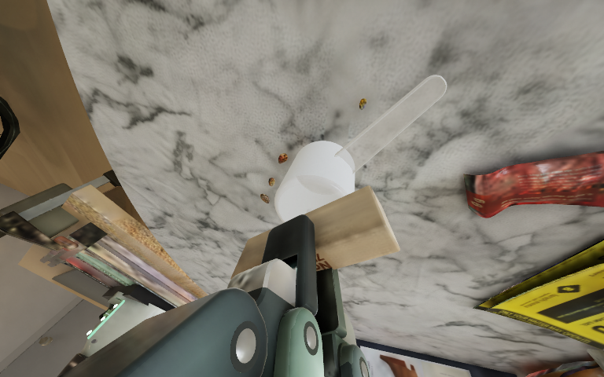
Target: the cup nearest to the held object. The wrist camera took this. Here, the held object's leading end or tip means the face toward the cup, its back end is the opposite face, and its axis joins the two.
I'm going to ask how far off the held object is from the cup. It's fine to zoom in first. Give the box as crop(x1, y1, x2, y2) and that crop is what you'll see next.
crop(180, 80, 410, 310)
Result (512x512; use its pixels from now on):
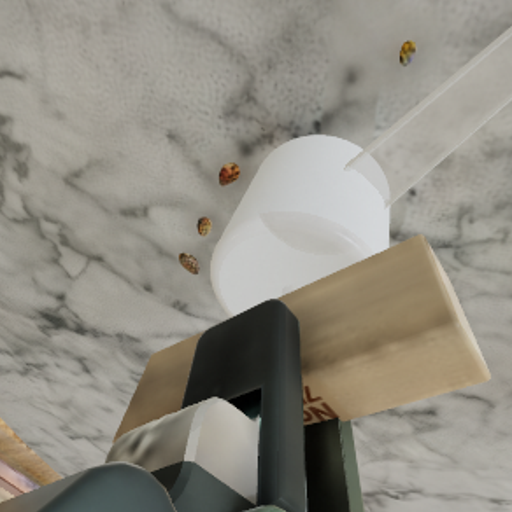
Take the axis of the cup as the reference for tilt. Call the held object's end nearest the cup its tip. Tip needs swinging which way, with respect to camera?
Toward the camera.
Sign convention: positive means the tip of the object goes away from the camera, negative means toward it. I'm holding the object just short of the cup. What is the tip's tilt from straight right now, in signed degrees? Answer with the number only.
4
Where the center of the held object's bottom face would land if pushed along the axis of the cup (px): (287, 303)
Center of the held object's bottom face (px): (282, 321)
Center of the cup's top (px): (292, 295)
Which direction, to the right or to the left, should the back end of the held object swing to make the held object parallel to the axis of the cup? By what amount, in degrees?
Left, 7°
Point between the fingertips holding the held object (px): (272, 352)
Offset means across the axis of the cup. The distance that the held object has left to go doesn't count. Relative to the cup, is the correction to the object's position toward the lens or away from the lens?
Toward the lens
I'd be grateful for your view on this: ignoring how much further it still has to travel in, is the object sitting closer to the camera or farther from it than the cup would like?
farther
